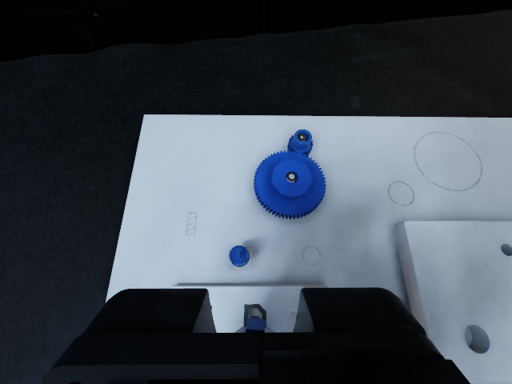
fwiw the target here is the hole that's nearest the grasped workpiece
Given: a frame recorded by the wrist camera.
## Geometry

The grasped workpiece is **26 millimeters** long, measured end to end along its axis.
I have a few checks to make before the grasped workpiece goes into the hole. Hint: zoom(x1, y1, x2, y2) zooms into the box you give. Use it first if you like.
zoom(200, 280, 300, 380)
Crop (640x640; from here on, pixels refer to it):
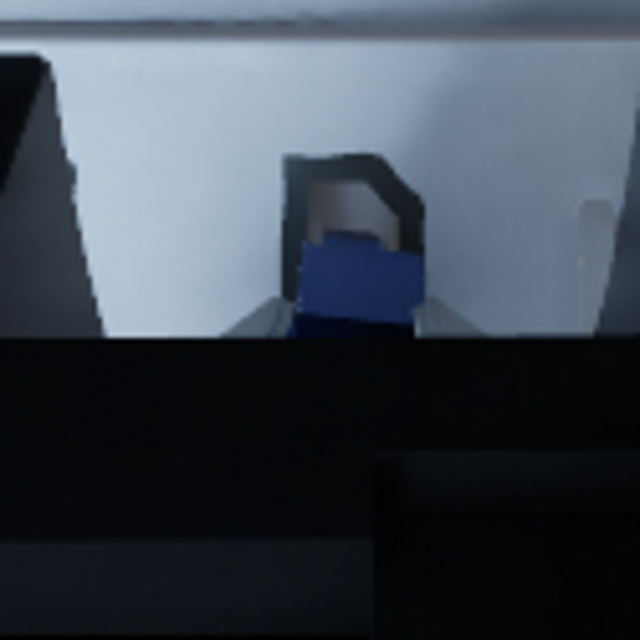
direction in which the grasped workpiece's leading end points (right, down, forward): [0.00, 0.14, 0.99]
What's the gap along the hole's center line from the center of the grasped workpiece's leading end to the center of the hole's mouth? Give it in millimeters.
Hard to tell when looking along the axis: probably 0 to 8 mm. A side view would help.
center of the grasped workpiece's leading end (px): (352, 313)
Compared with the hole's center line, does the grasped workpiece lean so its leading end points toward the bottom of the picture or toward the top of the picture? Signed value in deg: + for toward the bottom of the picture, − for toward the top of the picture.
-12.4
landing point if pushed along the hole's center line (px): (352, 305)
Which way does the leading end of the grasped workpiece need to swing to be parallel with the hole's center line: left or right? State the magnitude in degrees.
Unclear from this view: probably between 25.0° left and 5.0° right. I'd look again from closer, or from another side.
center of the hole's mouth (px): (352, 276)
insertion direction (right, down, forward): [-0.01, 0.35, 0.94]
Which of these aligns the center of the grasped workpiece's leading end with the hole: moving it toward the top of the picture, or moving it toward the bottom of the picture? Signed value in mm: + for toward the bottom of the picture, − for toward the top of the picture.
-2.8
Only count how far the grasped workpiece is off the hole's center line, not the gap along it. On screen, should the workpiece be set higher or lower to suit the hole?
higher
